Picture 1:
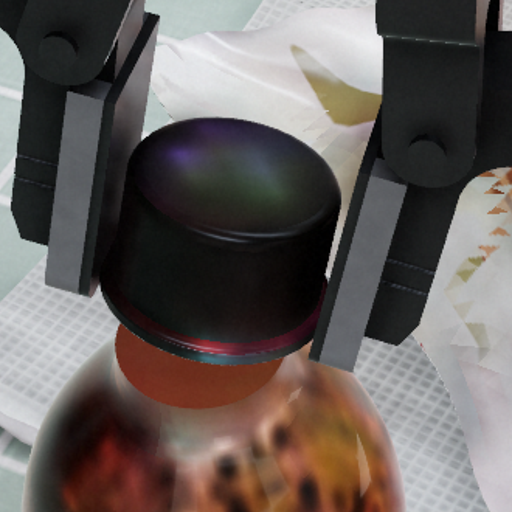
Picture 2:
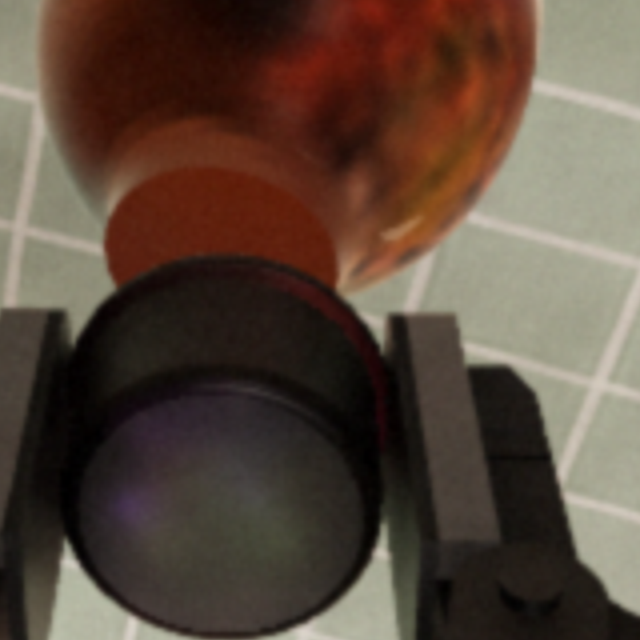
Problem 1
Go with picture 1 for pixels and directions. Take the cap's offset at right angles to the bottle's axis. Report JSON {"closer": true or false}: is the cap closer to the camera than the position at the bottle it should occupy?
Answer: {"closer": true}

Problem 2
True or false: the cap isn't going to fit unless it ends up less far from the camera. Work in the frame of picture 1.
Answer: False

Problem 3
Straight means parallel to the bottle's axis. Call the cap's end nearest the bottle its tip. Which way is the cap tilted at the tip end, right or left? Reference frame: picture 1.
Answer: Left

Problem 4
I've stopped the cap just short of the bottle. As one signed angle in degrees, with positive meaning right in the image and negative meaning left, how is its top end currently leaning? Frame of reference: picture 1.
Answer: 12°

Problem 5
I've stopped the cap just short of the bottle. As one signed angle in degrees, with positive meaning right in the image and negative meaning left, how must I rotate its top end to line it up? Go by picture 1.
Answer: -12°

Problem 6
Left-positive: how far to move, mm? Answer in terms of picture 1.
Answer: 2.5 mm

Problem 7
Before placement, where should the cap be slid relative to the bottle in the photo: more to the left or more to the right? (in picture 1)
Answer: It should be slid more to the left.

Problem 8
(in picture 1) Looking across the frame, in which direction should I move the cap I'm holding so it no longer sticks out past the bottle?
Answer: To the left.

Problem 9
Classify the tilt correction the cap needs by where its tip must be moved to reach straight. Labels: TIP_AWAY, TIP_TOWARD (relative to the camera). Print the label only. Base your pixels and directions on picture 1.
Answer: TIP_AWAY
